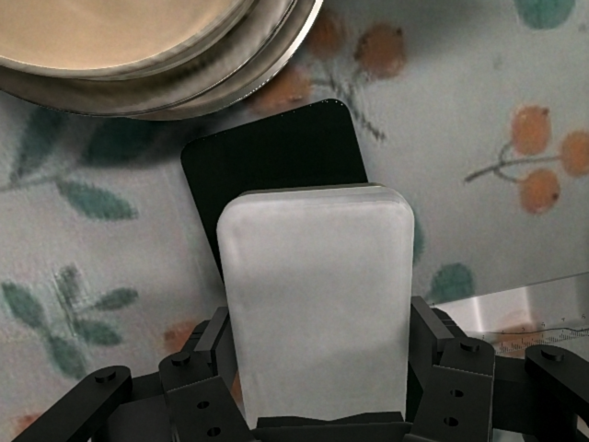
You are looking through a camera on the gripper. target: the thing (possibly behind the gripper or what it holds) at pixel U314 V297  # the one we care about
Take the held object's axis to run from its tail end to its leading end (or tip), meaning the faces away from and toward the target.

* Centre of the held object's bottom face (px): [318, 309]
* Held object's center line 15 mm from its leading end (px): [320, 332]
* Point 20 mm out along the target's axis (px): [319, 315]
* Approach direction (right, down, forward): [-0.04, -0.17, 0.98]
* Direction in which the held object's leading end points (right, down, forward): [0.01, -0.37, 0.93]
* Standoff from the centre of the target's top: 15.5 mm
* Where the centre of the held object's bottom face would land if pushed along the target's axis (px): [314, 295]
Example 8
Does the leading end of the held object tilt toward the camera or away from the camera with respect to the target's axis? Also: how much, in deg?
11° toward
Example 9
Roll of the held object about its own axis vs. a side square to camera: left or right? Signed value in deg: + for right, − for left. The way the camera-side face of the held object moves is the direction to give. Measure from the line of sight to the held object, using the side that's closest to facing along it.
1
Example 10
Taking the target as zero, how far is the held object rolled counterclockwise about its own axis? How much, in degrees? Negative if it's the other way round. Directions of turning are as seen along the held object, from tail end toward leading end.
-12
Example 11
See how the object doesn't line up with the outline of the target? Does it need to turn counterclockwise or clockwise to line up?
counterclockwise
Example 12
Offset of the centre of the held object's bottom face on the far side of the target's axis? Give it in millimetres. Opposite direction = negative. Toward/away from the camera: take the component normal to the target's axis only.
-0.6
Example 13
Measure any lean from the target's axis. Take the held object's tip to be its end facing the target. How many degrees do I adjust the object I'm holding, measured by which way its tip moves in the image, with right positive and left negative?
-6°
